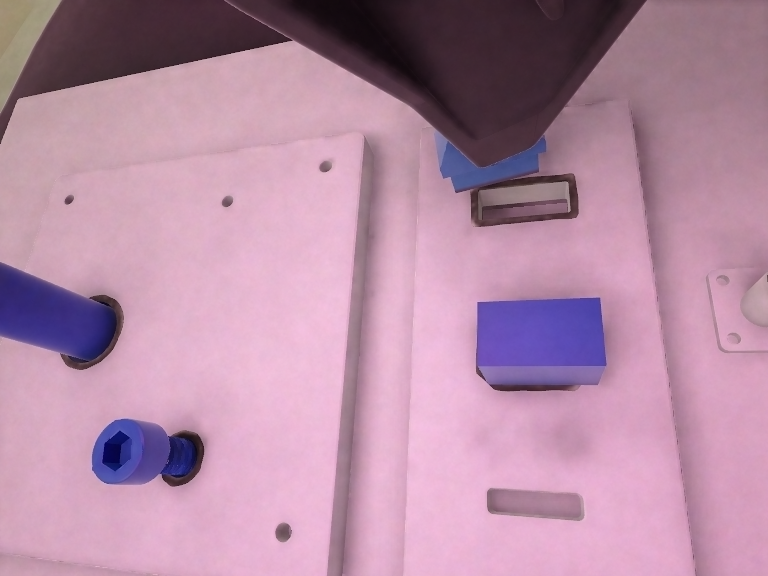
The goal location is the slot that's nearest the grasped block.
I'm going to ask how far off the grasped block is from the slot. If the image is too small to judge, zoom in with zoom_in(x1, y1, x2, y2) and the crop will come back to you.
zoom_in(390, 80, 650, 340)
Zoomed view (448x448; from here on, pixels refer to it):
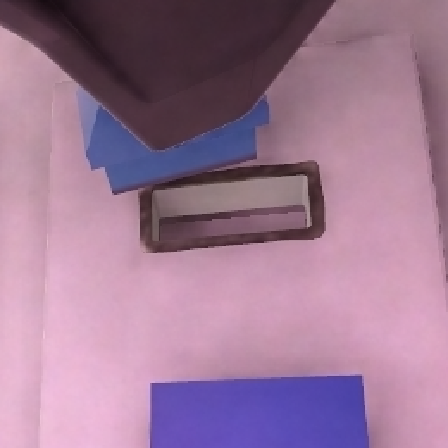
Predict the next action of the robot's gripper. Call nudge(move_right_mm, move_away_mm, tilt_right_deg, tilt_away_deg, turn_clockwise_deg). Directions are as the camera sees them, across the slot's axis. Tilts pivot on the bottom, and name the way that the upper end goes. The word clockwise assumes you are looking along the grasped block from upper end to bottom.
nudge(5.4, -4.6, 0, -1, 10)
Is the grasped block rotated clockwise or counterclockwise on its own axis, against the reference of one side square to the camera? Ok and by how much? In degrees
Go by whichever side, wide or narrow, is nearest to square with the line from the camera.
Counterclockwise, 2°
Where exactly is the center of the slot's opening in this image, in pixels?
(228, 206)
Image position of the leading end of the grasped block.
(179, 157)
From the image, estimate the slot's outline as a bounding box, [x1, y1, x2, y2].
[150, 170, 312, 242]
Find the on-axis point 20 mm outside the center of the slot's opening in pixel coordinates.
(220, 117)
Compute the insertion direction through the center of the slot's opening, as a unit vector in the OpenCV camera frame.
[0.29, 0.35, 0.89]
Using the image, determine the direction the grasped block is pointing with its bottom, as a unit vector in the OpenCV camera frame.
[0.29, 0.37, 0.88]
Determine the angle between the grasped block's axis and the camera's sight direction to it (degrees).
35°
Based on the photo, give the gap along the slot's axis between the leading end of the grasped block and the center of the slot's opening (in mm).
7 mm
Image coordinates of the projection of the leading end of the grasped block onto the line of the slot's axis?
(226, 180)
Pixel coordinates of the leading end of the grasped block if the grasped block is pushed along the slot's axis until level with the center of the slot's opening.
(184, 184)
